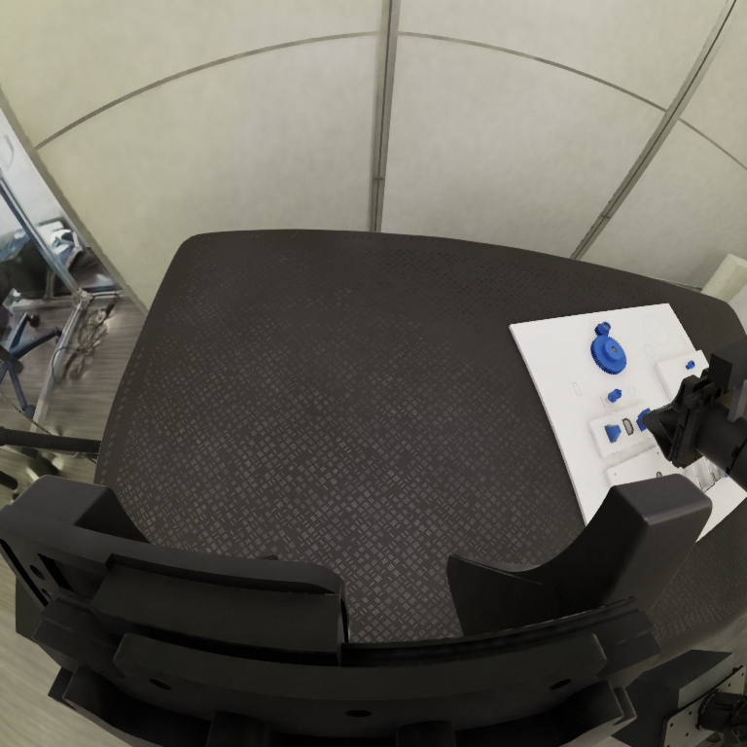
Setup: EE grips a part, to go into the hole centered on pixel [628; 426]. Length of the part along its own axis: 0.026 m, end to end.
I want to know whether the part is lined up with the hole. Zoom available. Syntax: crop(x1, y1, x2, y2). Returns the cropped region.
crop(590, 370, 690, 470)
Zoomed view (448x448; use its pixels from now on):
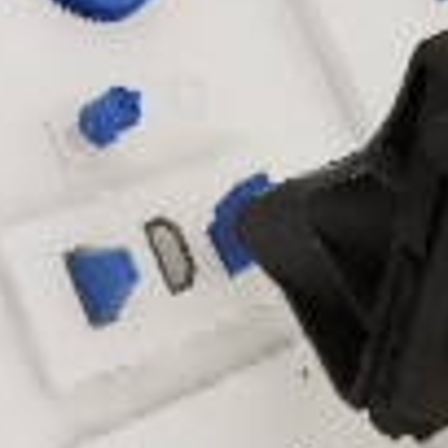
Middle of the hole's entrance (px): (172, 253)
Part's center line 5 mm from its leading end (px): (234, 242)
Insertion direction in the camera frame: [-0.05, 0.47, 0.88]
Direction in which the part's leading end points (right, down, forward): [0.12, 0.57, 0.82]
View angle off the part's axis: 41°
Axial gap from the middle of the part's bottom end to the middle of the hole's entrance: 13 mm
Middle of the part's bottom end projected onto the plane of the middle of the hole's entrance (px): (200, 265)
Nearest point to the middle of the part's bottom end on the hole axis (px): (197, 237)
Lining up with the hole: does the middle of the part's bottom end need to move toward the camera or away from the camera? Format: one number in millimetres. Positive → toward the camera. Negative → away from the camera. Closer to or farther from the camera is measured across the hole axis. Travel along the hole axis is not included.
+9
